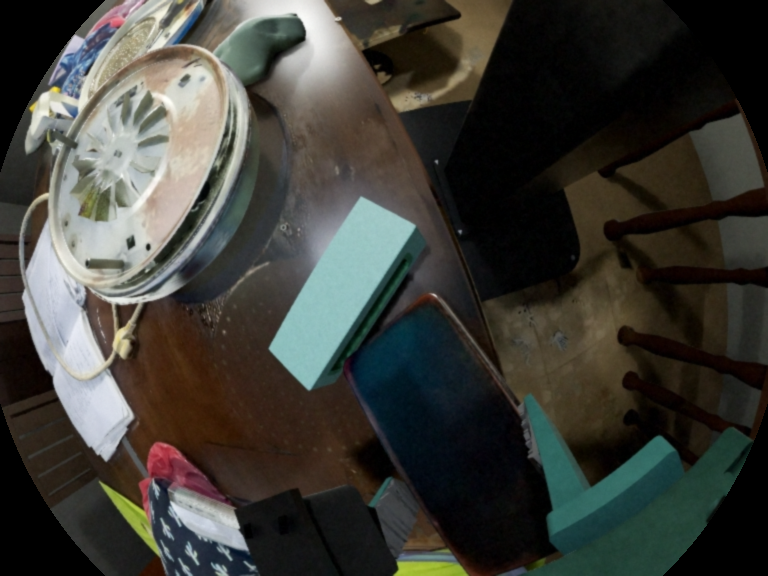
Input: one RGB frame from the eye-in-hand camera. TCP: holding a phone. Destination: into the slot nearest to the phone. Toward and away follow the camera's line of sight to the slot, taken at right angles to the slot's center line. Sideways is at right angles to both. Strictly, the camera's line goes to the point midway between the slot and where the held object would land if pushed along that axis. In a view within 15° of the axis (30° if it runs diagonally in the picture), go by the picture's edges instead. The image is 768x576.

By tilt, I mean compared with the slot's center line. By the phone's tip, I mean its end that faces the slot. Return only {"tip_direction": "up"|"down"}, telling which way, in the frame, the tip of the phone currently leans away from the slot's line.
{"tip_direction": "up"}
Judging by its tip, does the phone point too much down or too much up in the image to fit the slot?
up
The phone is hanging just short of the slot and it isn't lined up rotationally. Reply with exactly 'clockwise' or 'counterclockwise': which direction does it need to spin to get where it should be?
clockwise
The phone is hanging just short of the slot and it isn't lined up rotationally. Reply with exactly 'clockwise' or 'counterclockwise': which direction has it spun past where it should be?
counterclockwise
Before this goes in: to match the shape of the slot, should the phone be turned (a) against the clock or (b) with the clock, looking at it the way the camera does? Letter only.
b
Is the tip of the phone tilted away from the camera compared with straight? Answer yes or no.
yes
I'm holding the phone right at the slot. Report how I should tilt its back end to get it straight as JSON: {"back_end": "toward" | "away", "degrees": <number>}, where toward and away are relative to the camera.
{"back_end": "away", "degrees": 8}
